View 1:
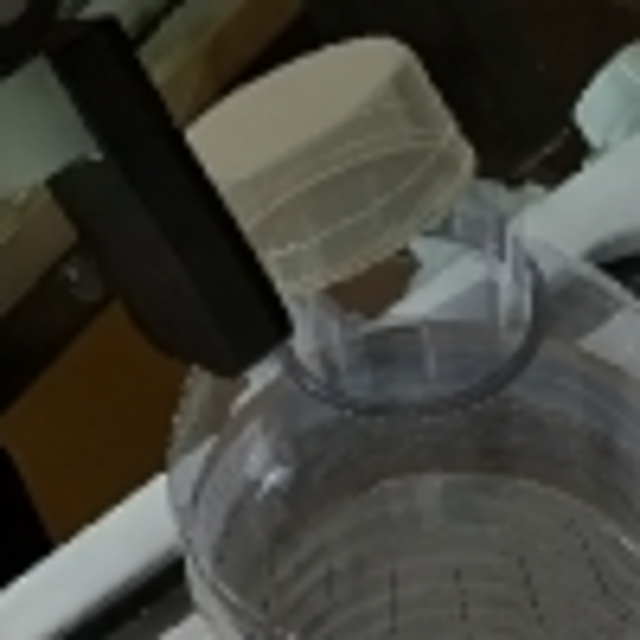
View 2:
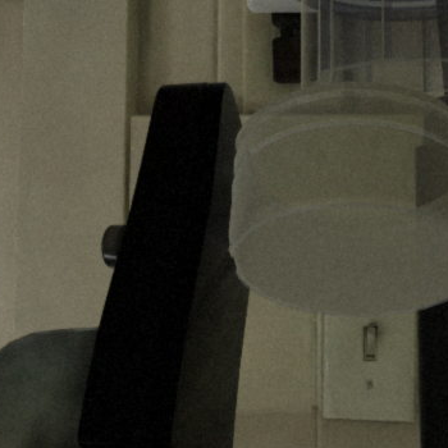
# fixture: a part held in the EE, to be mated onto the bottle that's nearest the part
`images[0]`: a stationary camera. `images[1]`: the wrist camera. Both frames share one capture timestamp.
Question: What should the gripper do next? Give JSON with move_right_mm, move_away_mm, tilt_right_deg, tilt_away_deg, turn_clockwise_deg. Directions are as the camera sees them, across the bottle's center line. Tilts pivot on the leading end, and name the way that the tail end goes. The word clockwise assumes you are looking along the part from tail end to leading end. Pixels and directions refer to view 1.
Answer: {"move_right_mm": 4.9, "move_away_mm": 3.5, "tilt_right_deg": 17, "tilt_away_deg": -26, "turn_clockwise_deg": 0}
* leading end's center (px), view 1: [338, 220]
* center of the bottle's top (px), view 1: [395, 245]
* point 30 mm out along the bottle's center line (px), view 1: [364, 37]
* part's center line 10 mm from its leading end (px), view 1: [291, 137]
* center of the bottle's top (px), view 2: [409, 78]
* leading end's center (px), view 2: [356, 162]
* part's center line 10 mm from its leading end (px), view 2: [356, 241]
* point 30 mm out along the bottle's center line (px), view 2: [412, 347]
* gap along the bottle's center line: 9.5 mm
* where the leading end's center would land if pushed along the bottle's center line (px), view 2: [356, 79]
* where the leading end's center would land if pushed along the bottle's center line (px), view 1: [348, 278]
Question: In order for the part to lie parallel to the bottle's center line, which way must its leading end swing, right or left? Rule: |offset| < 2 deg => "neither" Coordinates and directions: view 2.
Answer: neither
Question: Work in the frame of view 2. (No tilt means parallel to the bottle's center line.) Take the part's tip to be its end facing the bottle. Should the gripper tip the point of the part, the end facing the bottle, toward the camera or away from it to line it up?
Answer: Toward the camera
